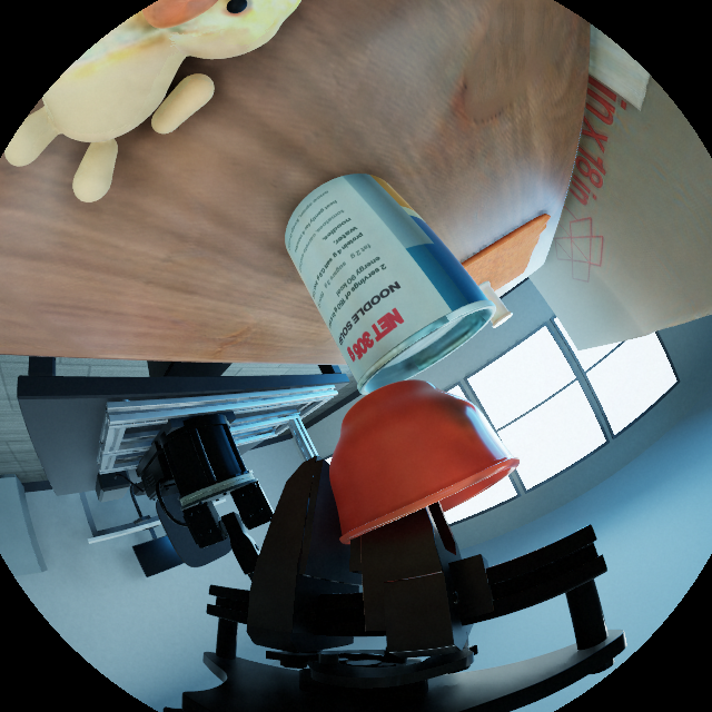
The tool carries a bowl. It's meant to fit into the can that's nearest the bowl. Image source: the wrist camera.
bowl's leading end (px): (388, 408)
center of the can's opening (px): (430, 354)
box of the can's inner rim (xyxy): [365, 309, 492, 392]
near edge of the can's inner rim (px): (430, 335)
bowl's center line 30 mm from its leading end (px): (432, 504)
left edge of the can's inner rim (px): (366, 392)
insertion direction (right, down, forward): [-0.46, -0.84, 0.29]
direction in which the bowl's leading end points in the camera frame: [-0.31, -0.71, 0.64]
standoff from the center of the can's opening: 12 mm
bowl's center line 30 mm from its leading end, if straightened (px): (437, 497)
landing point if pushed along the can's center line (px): (368, 371)
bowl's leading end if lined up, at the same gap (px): (446, 380)

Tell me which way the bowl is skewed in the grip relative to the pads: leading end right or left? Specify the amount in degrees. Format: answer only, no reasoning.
left, 9°

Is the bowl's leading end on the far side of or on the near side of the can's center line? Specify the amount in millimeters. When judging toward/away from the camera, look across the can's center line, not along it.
Unclear from this view: probably between 34 mm to the near side and 24 mm to the near side. A closer look or another angle would help.

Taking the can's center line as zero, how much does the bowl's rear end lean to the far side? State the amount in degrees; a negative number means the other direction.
-23

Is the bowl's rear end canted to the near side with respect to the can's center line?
yes

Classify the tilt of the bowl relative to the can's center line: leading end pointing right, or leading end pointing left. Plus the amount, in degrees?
right, 1°

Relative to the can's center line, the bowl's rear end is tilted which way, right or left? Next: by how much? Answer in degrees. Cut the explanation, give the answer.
left, 1°
